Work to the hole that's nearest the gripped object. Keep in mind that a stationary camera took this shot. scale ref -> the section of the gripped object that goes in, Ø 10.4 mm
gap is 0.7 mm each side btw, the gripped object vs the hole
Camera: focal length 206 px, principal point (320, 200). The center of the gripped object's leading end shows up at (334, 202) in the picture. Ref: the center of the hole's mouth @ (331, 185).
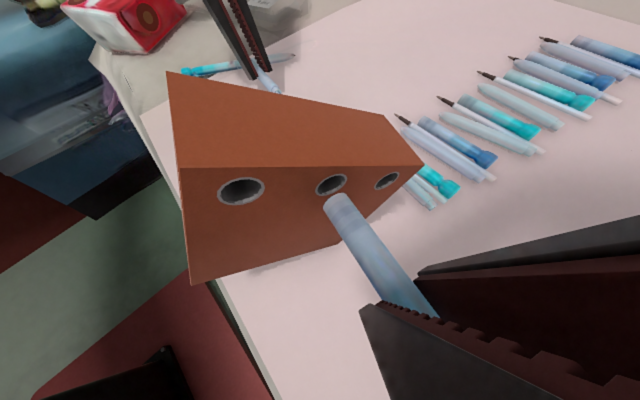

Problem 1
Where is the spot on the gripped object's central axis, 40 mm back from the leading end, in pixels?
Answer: (406, 303)

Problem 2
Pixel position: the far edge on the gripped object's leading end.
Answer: (337, 207)

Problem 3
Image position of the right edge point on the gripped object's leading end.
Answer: (346, 194)

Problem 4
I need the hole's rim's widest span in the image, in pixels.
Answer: 30 px

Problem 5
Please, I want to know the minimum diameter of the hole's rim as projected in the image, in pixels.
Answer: 14 px

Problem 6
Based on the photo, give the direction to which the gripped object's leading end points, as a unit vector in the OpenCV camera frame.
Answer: [-0.48, -0.72, 0.50]

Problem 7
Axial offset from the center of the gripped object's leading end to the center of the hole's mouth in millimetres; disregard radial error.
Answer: 6.4 mm

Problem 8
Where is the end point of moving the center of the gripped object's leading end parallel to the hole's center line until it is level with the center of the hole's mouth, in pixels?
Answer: (328, 189)

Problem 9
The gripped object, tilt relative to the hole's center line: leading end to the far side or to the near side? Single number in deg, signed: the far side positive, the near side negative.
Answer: 4

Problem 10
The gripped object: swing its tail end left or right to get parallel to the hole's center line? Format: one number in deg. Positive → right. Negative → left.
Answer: -7

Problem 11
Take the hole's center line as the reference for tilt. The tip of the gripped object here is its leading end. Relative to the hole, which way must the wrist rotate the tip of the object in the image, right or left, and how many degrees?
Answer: Right, 7 degrees

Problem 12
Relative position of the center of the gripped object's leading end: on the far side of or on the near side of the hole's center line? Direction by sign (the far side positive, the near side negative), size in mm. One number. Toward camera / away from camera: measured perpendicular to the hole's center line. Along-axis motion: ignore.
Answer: 1.6

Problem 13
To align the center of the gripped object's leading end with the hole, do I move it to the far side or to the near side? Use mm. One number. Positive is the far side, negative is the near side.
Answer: -1.6
